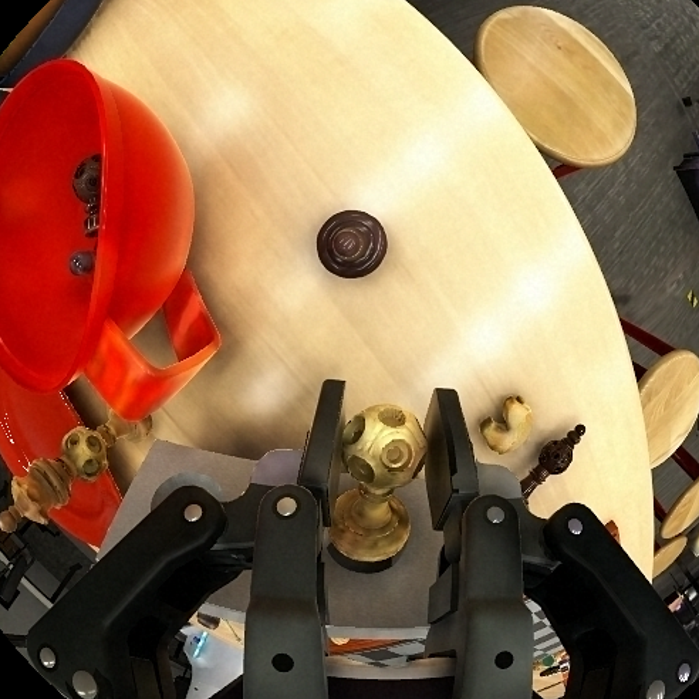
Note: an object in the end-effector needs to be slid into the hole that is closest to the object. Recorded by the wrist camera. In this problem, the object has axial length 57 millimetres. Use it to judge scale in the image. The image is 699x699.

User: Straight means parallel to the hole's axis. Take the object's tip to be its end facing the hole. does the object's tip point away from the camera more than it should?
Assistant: no
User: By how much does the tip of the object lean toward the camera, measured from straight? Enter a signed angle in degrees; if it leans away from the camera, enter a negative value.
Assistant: 7°
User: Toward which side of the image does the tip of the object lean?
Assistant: Right
